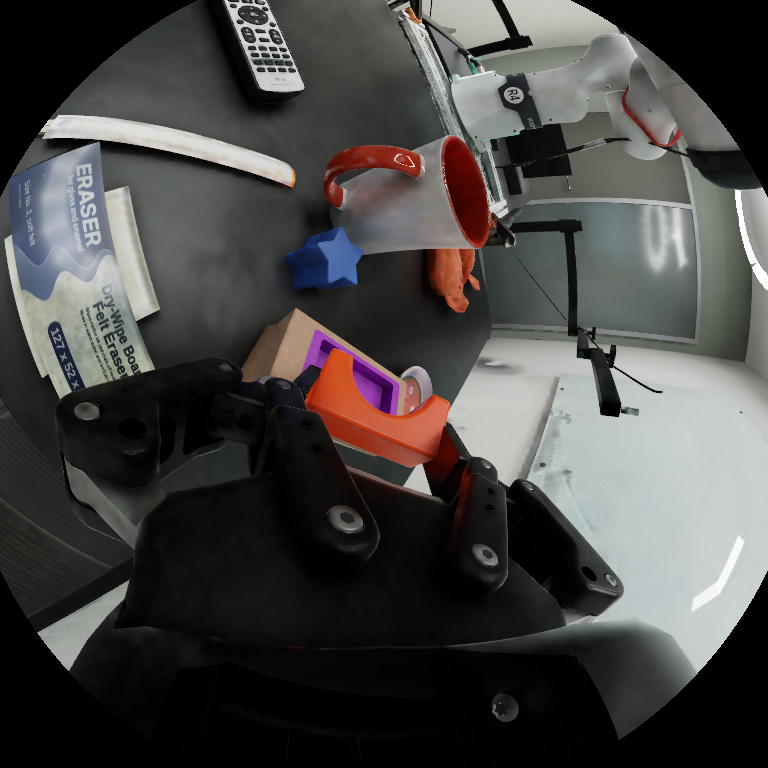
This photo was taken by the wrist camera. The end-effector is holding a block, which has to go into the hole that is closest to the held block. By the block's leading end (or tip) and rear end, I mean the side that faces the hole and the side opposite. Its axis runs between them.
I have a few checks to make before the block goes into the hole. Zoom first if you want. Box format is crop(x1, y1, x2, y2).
crop(170, 320, 470, 620)
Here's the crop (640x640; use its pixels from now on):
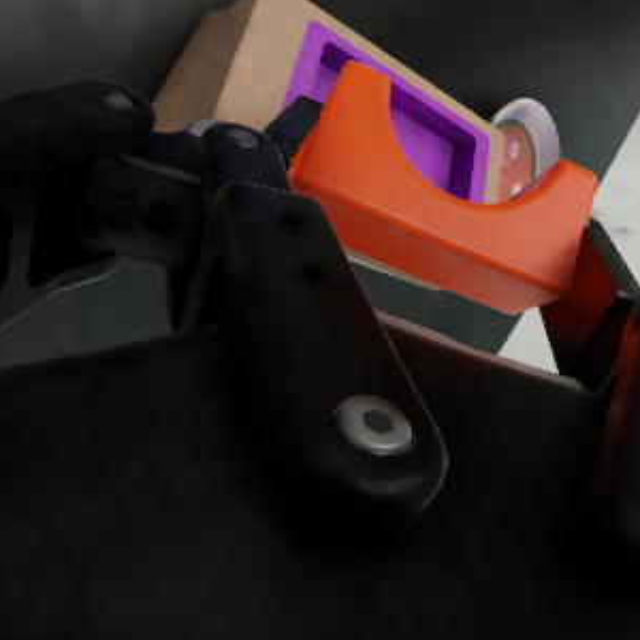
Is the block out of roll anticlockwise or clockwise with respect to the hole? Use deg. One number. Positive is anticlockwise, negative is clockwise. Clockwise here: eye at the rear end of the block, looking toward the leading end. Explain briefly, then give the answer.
Across its leading end, its midline runs from (304, 164) to (529, 263)
Matched to the hole, that would run from (297, 183) to (532, 245)
So it's rolled about 10° clockwise
=> -10
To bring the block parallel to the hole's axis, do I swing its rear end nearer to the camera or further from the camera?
further
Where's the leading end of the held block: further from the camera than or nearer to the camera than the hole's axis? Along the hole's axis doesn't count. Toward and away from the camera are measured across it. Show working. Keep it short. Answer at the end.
Leading end at (419, 216), hole at (398, 139)
Gap along the axis ≈ 26.1 mm
Pushed straight in, it lands at (353, 233)
Its miss has a component of 72.0 px nearer to the camera
Scale that way ≈ 2.59 px/mm
Offset = 72.0 / 2.59 = 27.8 mm
=> nearer
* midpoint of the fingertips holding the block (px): (437, 190)
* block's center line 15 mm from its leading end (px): (437, 197)
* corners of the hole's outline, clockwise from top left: (325, 38), (476, 137), (465, 230), (295, 142)
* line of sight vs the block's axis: 23°
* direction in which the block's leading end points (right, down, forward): [-0.32, 0.39, 0.86]
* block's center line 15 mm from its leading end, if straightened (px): (465, 204)
